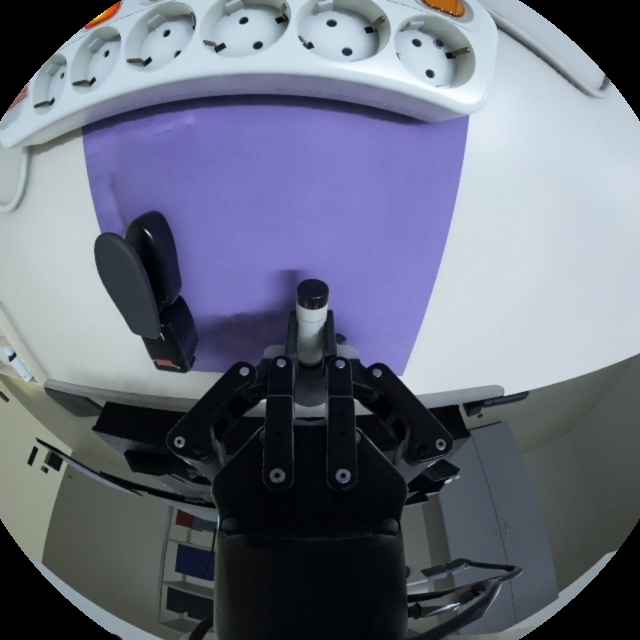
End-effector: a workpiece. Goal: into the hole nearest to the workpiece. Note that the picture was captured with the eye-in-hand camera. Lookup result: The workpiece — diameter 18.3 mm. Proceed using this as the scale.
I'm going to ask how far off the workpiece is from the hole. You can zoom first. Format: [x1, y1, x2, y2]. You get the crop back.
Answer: [240, 280, 390, 430]
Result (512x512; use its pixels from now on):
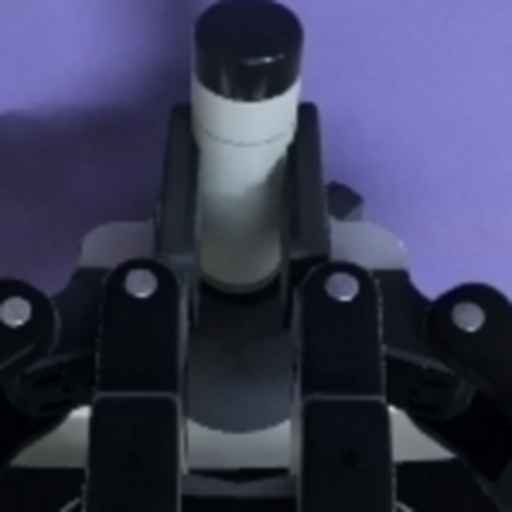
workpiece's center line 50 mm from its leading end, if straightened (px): (243, 57)
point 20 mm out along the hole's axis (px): (243, 202)
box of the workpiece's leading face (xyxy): [193, 225, 281, 294]
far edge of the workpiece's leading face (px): (238, 225)
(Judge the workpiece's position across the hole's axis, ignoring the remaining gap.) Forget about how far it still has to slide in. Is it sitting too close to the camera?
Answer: Yes
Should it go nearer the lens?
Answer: No
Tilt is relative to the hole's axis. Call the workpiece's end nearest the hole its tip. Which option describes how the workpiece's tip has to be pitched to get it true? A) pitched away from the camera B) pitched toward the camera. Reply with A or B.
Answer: B
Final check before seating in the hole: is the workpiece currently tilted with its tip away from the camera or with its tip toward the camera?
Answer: It is tilted with its tip 4.8° away from the camera.
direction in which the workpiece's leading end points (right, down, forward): [-0.06, 0.72, 0.69]
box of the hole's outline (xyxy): [194, 237, 287, 305]
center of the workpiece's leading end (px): (237, 259)
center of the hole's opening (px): (241, 270)
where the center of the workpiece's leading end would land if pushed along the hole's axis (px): (237, 277)
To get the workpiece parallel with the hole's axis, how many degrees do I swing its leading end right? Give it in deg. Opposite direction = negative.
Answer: +0.7
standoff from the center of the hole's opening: 5.8 mm
